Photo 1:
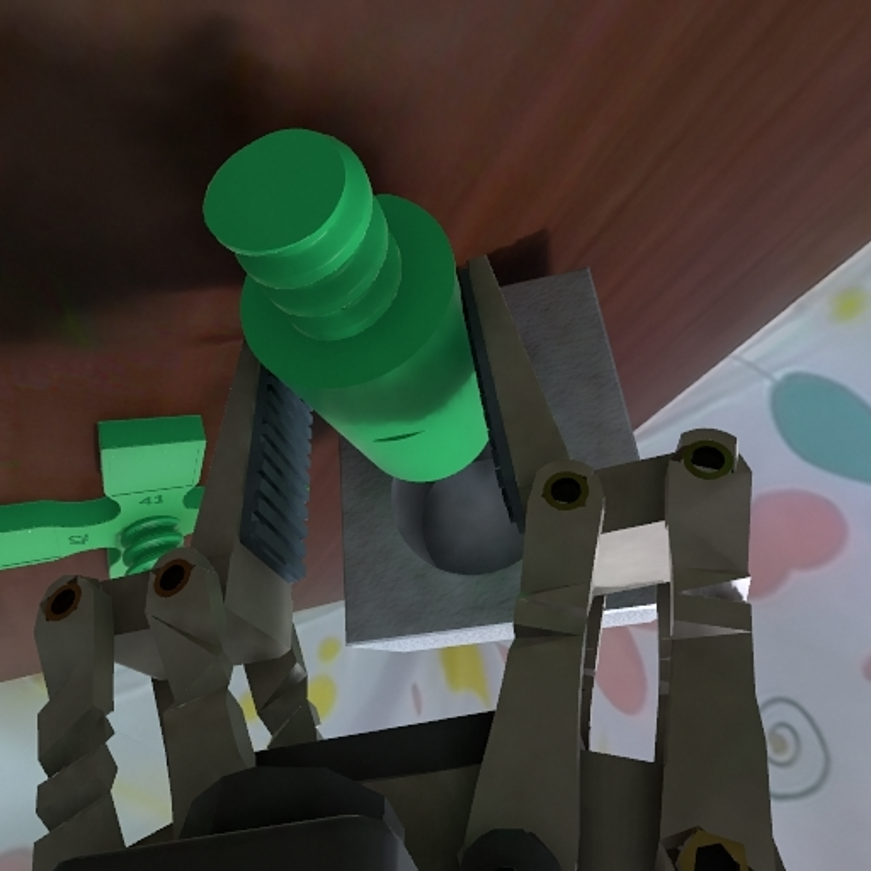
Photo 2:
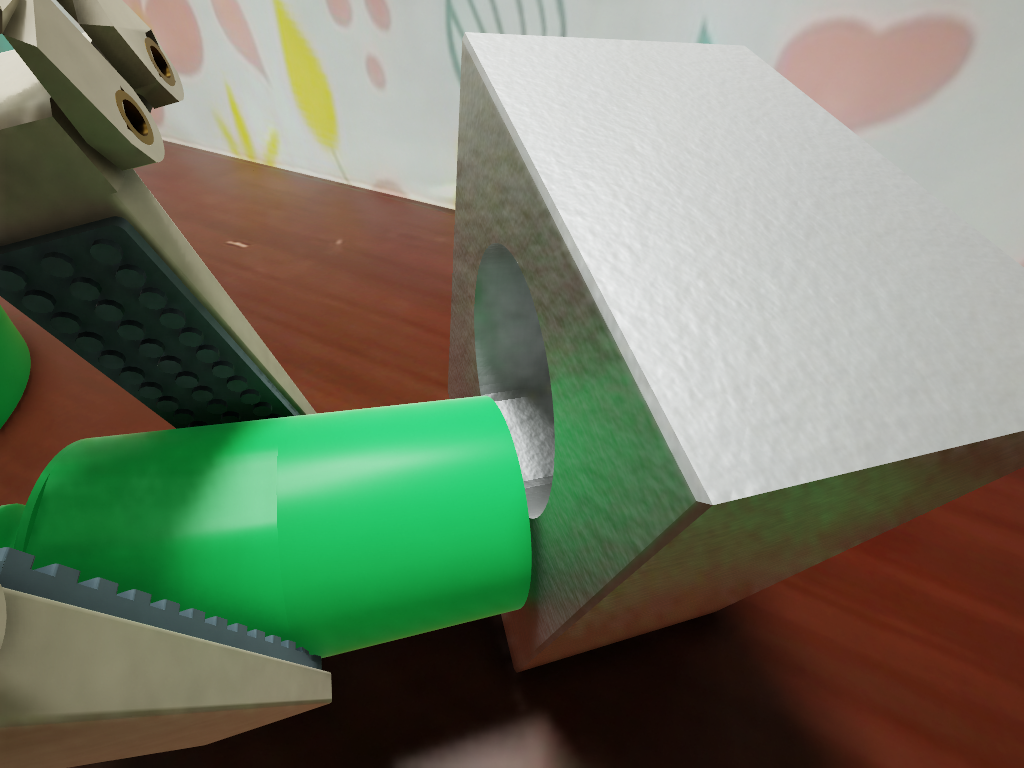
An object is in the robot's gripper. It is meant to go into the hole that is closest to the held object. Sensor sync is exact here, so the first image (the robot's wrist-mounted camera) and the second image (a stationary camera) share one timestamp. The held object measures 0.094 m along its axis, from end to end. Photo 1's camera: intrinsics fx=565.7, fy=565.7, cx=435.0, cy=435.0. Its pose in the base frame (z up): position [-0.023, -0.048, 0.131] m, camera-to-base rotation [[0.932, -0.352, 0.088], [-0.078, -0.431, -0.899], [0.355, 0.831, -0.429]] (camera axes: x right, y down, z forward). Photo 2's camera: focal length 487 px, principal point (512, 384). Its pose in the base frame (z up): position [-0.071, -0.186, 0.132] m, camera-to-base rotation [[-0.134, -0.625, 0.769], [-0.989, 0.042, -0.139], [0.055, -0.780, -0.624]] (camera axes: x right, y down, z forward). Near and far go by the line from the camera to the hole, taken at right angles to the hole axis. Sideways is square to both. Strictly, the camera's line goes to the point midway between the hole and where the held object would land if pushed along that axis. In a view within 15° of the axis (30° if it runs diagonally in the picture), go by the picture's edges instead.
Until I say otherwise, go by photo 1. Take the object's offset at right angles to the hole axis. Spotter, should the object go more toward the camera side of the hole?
Yes
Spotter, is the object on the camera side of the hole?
No
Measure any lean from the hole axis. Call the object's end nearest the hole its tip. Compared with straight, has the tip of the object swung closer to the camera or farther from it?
farther
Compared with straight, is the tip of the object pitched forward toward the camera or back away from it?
The tip is pitched back away from the camera.
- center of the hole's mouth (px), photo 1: (471, 488)
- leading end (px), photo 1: (424, 412)
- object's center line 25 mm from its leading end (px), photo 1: (402, 377)
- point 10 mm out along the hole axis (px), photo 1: (465, 477)
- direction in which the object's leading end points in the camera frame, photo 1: [0.21, 0.32, 0.92]
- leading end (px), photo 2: (495, 498)
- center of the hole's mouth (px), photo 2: (505, 382)
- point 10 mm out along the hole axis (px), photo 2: (448, 390)
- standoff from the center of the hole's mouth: 1.8 mm
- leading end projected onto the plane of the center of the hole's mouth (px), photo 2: (504, 496)
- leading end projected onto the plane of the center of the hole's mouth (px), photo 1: (426, 415)
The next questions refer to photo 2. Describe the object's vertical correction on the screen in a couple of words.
Move it up
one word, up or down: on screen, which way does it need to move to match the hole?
up
